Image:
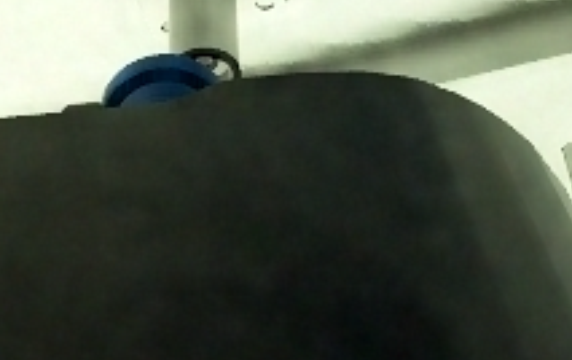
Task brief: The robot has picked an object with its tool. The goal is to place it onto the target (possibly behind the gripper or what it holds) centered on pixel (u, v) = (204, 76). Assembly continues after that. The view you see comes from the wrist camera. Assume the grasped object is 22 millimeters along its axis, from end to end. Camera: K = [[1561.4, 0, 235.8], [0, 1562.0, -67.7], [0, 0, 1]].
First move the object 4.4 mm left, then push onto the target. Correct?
No. That move goes the wrong way. Swing the object's tail end 20° to the far side, pivoting on its leading end. Shift the object 4.4 mm right. Then push it straight on.

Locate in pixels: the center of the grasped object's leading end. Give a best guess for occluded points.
(165,110)

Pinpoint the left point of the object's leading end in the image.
(99,110)

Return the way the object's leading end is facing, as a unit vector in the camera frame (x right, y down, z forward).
[-0.03, -0.38, 0.92]

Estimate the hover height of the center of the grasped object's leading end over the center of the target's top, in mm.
4.9

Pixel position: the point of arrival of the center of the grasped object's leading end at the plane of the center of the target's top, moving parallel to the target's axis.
(165,77)
